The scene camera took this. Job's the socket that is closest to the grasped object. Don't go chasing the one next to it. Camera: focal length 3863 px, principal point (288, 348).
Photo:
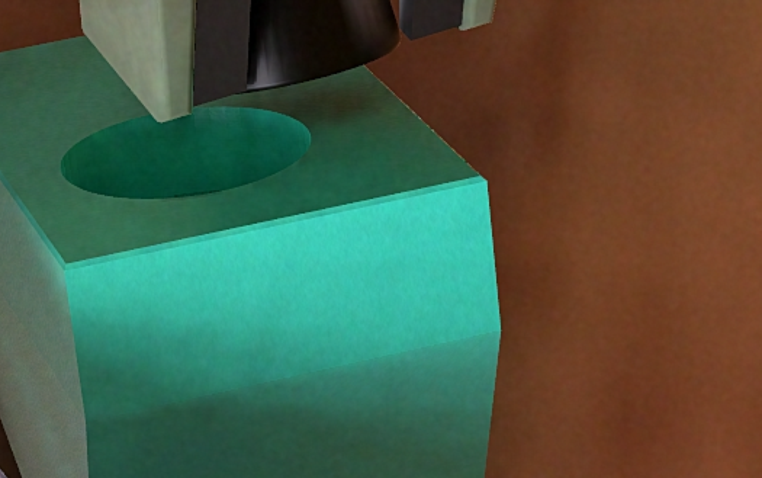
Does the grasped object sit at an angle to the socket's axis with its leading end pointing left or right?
Right
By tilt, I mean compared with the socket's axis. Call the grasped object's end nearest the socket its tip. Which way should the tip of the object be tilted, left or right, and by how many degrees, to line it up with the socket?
Left, 6 degrees
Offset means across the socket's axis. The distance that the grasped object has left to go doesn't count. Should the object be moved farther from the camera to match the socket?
No
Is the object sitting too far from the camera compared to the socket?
Yes
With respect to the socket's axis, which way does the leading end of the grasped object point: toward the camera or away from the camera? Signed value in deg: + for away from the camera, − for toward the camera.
-10
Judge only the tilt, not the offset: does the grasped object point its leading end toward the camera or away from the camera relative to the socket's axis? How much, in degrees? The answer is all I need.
Toward, 10 degrees
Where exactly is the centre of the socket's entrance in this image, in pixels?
(185, 151)
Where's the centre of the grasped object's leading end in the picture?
(292, 65)
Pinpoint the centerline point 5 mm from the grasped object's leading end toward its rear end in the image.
(283, 28)
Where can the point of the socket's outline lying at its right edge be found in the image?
(311, 136)
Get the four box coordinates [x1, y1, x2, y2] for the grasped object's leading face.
[182, 35, 402, 97]
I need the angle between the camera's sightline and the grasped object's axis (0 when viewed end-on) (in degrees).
81 degrees
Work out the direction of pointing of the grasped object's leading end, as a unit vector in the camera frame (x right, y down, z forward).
[0.21, 0.95, 0.23]
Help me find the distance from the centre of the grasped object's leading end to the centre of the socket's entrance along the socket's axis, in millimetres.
7.1 mm
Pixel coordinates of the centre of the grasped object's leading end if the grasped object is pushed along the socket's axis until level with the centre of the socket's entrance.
(298, 118)
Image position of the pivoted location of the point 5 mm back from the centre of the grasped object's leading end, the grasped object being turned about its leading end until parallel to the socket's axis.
(288, 28)
